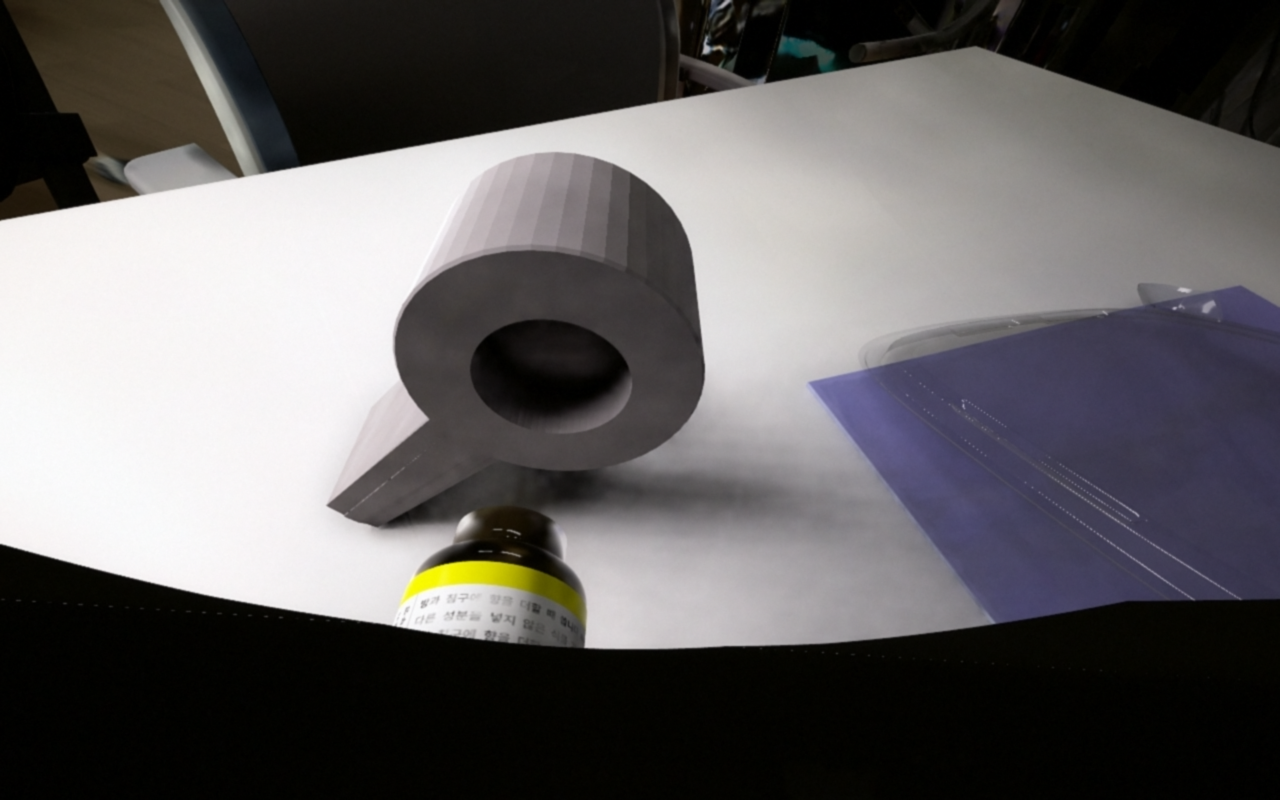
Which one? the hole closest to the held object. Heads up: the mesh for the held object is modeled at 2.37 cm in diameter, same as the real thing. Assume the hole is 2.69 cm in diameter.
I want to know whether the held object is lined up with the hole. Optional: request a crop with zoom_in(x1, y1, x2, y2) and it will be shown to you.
zoom_in(240, 260, 740, 760)
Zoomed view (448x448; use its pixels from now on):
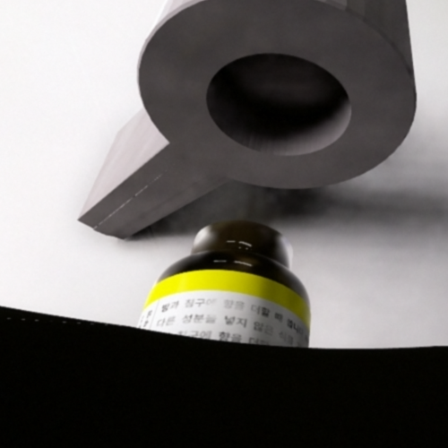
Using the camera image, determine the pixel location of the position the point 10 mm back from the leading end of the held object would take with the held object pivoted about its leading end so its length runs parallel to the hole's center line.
(233, 310)
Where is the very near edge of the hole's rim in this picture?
(289, 55)
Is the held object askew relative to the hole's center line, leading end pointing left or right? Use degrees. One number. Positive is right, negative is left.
1
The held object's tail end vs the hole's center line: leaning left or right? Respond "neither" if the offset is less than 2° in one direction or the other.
neither
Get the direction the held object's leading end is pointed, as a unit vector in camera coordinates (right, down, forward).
[0.01, -0.67, 0.74]
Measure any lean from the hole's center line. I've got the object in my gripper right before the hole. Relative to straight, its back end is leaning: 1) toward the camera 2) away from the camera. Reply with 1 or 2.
1
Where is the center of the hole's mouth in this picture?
(279, 109)
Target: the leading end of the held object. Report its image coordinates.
(244, 249)
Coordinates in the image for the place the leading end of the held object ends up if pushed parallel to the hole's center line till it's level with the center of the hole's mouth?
(264, 136)
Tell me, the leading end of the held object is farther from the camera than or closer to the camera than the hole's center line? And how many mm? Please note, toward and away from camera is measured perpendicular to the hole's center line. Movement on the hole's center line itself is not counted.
8.2 mm farther
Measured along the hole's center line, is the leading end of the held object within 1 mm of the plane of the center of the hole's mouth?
no
